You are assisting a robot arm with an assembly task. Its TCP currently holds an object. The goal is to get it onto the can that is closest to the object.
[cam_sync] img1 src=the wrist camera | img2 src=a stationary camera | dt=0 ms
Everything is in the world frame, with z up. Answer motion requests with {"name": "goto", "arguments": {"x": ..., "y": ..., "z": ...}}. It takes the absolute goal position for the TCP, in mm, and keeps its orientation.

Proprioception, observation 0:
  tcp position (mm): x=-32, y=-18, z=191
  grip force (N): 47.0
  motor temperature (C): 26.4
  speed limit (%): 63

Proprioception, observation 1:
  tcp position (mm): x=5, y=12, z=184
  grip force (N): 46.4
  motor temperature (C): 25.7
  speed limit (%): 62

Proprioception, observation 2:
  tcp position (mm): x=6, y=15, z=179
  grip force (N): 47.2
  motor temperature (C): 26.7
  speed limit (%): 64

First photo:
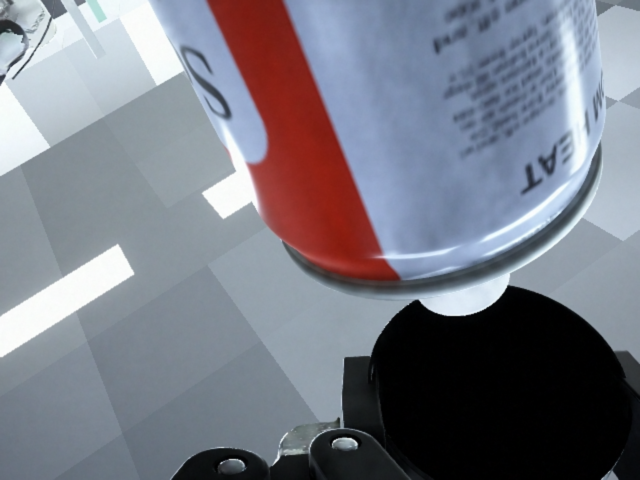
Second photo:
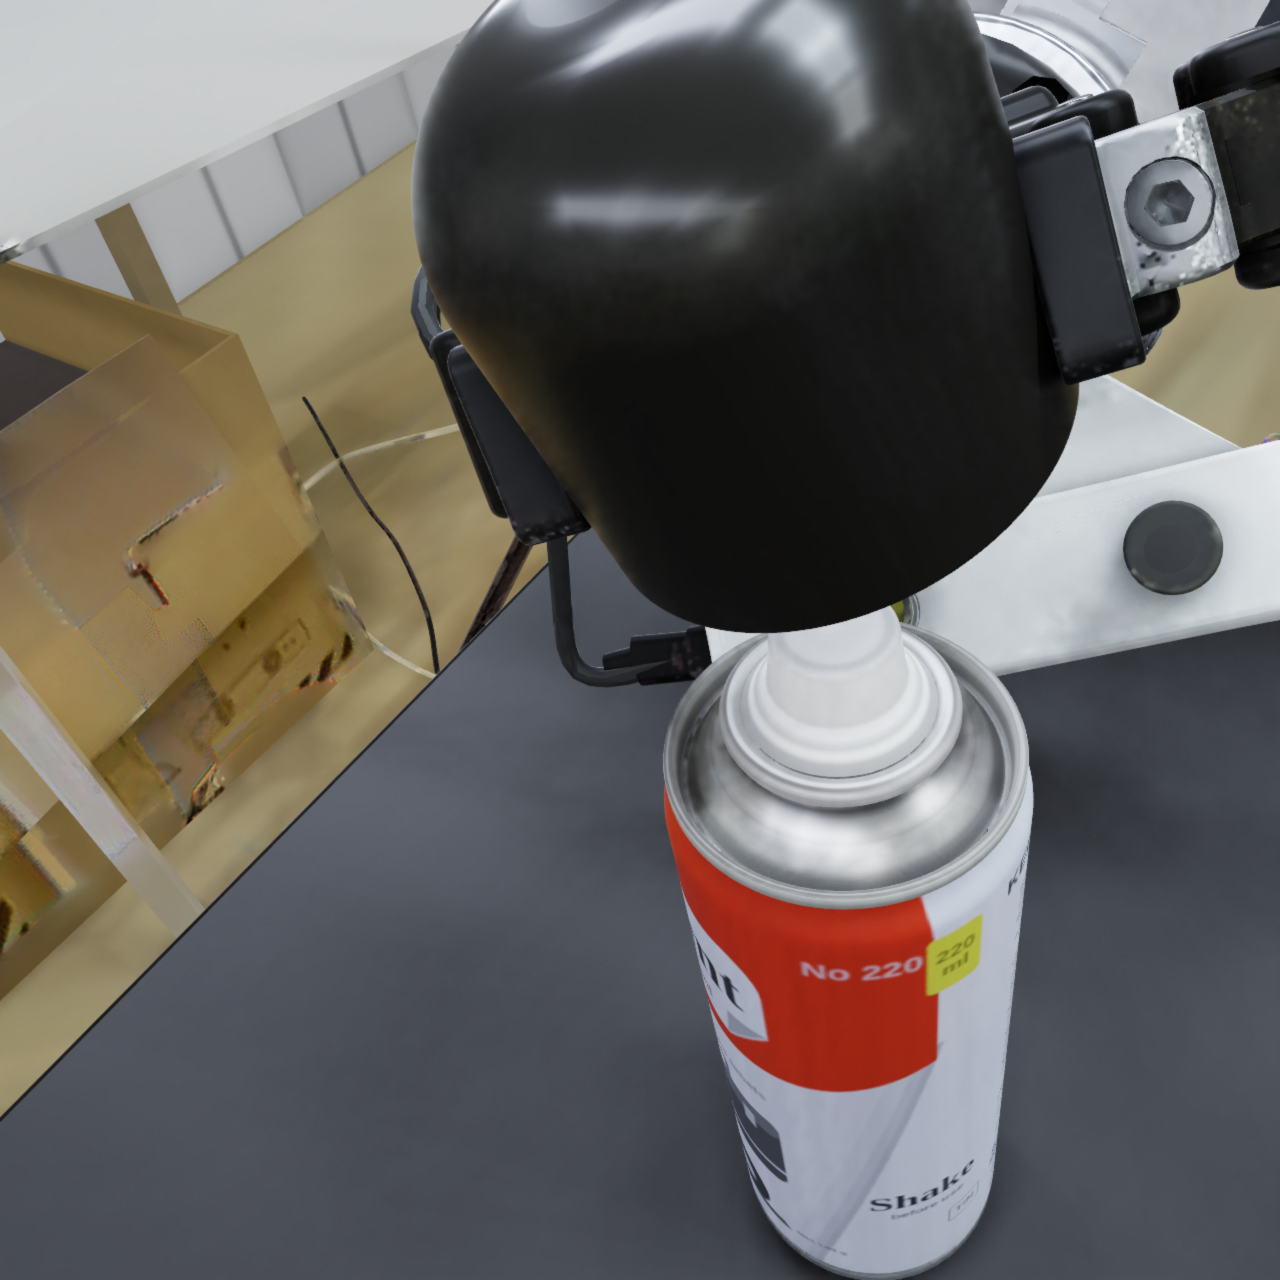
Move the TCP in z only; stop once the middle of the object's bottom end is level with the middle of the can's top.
{"name": "goto", "arguments": {"x": 6, "y": 15, "z": 148}}
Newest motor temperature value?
26.7 C
